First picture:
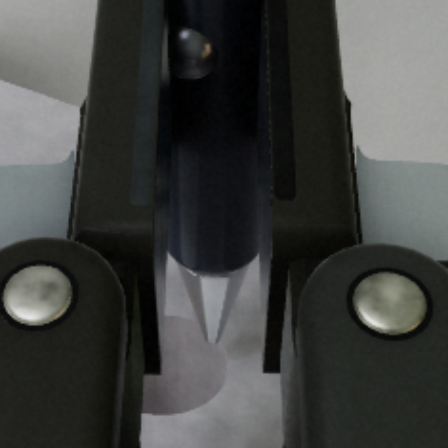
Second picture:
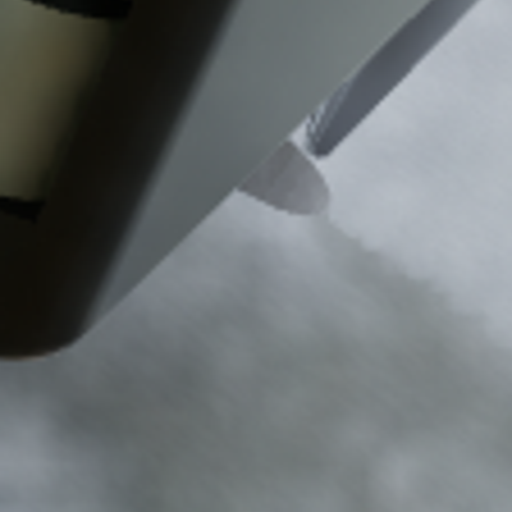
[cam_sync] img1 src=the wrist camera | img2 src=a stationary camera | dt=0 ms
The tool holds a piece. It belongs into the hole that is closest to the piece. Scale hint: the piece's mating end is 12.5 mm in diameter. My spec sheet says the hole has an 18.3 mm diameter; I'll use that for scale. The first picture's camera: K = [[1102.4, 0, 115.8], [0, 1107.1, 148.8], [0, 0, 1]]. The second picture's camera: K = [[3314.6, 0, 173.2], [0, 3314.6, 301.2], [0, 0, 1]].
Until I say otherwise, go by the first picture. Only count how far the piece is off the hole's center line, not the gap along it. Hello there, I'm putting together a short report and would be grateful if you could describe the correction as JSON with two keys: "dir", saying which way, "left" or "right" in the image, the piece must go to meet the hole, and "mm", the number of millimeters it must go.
{"dir": "left", "mm": 7}
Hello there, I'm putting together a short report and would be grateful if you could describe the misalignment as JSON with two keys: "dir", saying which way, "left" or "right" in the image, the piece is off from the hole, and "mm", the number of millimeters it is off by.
{"dir": "right", "mm": 7}
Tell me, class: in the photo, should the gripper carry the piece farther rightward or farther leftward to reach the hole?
It should carry it farther leftward.
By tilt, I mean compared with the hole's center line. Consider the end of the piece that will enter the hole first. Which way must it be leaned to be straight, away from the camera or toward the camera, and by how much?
Toward the camera, 7°
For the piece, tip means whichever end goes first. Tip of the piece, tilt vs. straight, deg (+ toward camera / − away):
-7°
